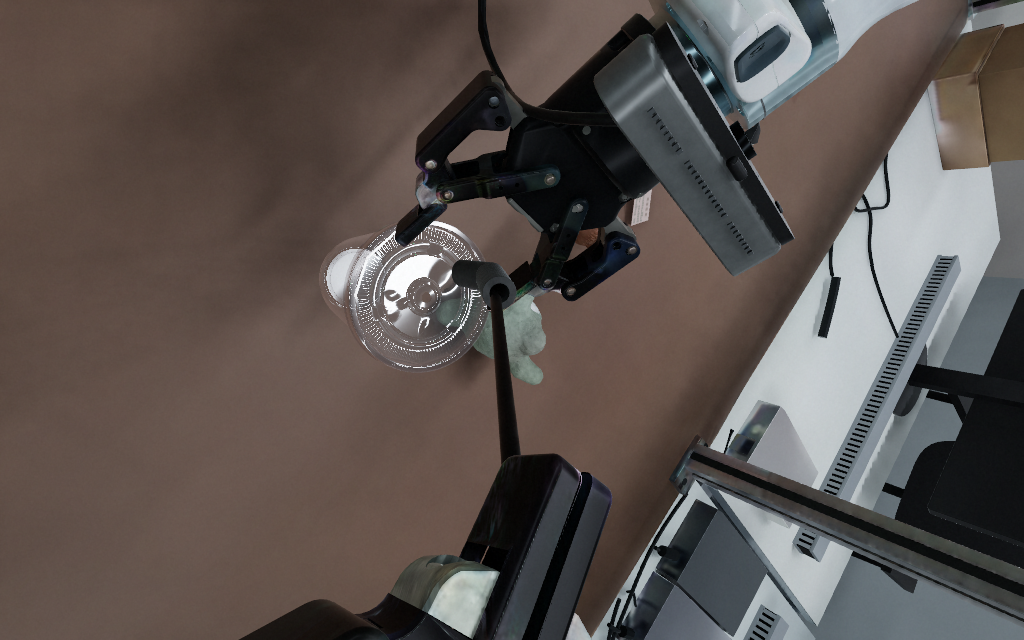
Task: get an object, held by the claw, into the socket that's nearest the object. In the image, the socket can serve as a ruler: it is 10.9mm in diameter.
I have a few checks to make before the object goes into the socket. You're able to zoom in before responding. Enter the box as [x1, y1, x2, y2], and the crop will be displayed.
[440, 260, 540, 360]
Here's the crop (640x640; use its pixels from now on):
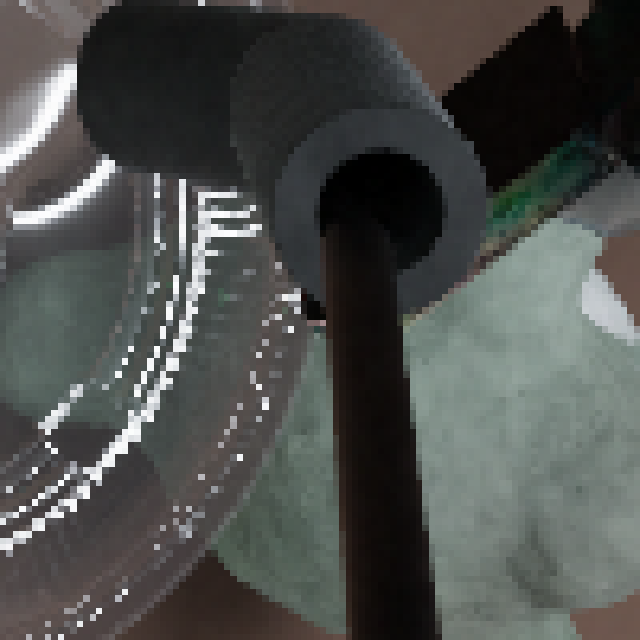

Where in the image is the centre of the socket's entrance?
(381, 212)

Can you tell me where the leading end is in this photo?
(356, 248)

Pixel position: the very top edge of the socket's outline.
(380, 148)

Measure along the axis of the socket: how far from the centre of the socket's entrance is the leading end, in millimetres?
Unclear from nearly end-on: probably 5 to 34 mm. A look from the side would settle it.

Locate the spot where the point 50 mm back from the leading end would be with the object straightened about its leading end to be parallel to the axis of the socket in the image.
(444, 423)

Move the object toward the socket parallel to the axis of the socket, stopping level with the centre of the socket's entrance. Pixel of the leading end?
(343, 222)

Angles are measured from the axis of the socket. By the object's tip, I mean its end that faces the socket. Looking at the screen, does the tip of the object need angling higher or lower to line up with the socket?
Lower

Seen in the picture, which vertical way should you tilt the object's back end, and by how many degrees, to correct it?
Up, 5°

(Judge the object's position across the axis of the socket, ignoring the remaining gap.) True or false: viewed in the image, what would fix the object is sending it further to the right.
True

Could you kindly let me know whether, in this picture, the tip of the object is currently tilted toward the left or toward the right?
The tip is tilted toward the right.

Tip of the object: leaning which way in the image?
Right
